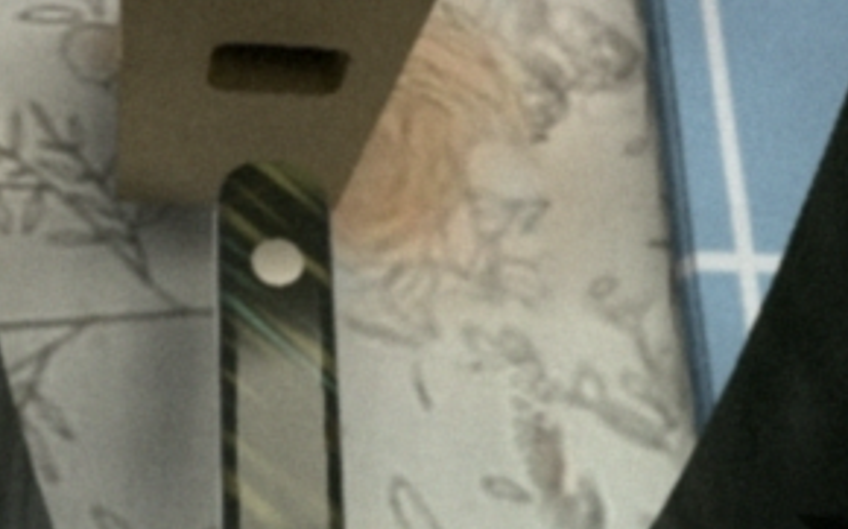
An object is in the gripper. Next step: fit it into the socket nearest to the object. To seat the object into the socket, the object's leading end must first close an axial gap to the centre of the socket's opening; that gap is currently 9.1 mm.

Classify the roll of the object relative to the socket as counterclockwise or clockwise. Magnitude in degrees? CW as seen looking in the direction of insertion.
Counterclockwise, 0.9 degrees
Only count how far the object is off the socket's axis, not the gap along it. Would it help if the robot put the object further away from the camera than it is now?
No
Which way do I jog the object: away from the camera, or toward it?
toward
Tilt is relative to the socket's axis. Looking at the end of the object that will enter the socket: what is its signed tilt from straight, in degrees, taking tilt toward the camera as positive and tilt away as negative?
-8.0°
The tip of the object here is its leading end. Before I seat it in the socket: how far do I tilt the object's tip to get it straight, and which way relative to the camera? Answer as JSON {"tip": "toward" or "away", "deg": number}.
{"tip": "toward", "deg": 8.0}
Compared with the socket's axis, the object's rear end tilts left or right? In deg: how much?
Right, 0.8 degrees
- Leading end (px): (269, 175)
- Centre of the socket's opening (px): (277, 70)
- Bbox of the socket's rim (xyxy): [205, 40, 355, 96]
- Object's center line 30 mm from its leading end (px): (277, 429)
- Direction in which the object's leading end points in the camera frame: [-0.05, -0.92, 0.40]
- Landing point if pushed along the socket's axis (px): (268, 100)
